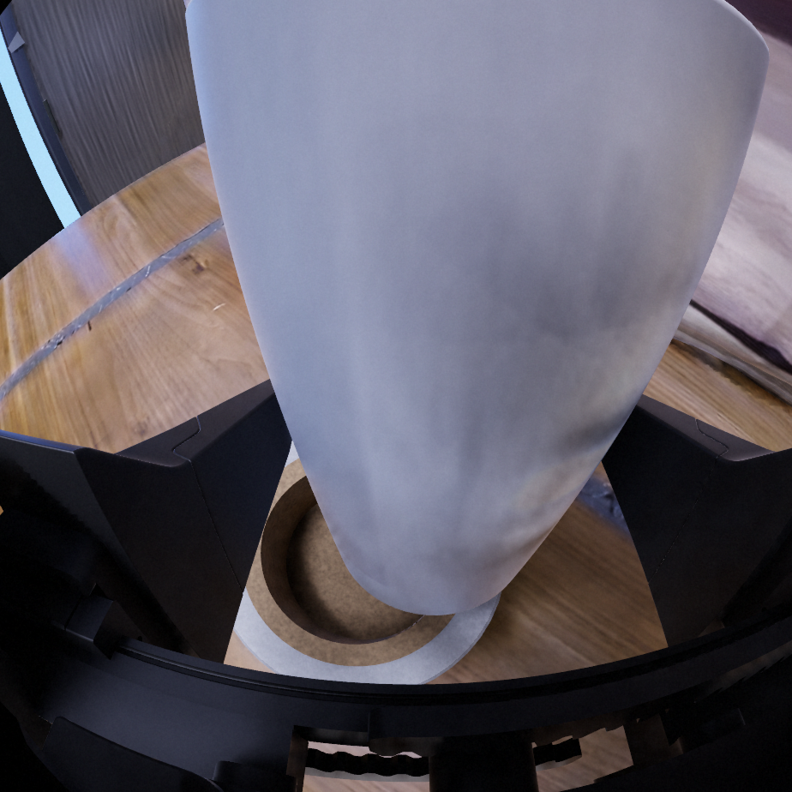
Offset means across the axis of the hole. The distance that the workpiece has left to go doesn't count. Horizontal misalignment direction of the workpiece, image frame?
right
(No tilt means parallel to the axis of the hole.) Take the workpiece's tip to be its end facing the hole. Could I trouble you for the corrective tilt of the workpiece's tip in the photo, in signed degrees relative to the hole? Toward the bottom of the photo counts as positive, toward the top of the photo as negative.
-16°
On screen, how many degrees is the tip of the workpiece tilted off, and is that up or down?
16°, down
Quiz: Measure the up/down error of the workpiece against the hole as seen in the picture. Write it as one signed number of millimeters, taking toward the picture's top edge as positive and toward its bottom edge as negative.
+7.6 mm
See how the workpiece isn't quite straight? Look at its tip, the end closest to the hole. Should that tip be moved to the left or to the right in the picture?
Right
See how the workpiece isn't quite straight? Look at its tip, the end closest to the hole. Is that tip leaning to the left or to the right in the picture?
Left
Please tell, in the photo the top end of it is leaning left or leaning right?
right
